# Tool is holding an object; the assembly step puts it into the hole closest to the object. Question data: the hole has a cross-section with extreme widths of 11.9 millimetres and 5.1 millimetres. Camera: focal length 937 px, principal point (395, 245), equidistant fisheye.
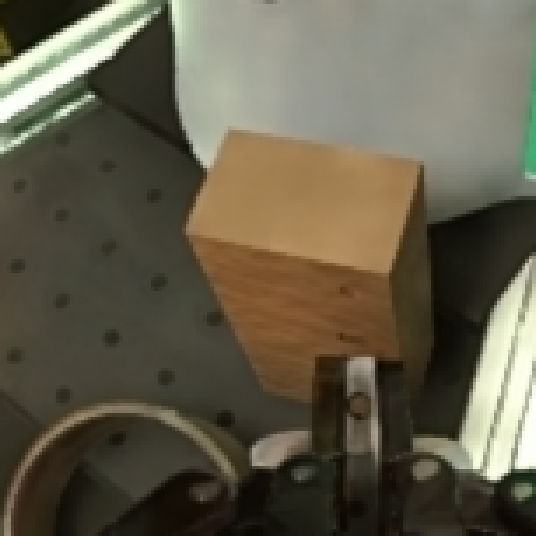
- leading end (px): (361, 356)
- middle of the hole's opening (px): (361, 341)
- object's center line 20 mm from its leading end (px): (358, 440)
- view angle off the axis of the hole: 68°
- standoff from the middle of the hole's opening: 7 mm
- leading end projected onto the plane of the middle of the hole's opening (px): (369, 329)

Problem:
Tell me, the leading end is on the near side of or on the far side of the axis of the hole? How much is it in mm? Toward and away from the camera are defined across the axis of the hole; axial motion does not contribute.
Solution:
Can't tell exactly from this view: somewhere between 13 mm to the near side and 2 mm to the near side. I'd look again from closer, or from another side.

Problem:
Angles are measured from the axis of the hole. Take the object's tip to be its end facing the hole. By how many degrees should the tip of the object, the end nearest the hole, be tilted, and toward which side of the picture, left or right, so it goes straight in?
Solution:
14° to the right

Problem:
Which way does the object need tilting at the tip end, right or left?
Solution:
Right

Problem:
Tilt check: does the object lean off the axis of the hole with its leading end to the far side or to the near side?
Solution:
near side

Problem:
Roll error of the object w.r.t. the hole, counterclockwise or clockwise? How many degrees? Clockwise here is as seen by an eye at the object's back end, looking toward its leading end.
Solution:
Can't tell exactly from this view: somewhere between 32° clockwise and 7° counterclockwise. I'd look again from closer, or from another side.

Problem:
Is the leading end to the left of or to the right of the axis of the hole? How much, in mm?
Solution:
right, 1 mm
